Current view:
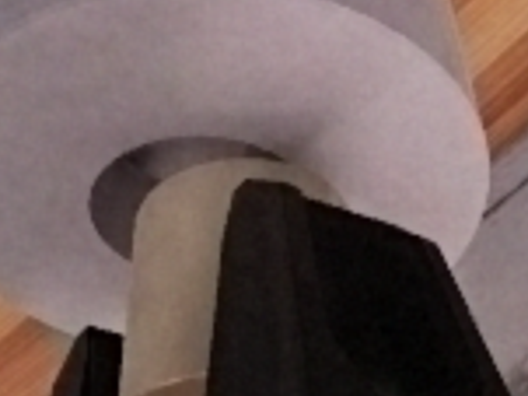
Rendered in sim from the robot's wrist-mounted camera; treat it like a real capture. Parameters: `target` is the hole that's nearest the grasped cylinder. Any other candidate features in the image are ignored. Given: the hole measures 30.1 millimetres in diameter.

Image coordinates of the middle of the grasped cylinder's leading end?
[243, 228]
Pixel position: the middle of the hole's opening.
[201, 214]
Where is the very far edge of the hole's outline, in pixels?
[200, 279]
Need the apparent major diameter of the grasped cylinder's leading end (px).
216
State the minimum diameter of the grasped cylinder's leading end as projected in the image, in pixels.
134
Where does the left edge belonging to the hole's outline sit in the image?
[88, 210]
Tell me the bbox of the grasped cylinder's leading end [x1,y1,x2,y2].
[135, 155, 350, 290]
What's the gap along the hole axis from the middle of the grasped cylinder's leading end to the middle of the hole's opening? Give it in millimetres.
4 mm
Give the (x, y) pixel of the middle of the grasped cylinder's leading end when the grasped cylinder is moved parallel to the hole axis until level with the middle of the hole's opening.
[243, 203]
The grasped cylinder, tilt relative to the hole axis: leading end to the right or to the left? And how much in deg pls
1° left
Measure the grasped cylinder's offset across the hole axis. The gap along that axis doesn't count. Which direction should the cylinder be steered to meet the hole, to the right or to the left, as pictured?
It should be steered to the left.
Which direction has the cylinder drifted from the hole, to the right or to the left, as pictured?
It has drifted to the right.
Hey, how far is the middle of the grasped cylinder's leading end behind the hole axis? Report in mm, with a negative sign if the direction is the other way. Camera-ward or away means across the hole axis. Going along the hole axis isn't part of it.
-2
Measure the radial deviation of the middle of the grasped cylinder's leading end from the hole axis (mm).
6
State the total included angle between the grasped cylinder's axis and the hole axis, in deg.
1
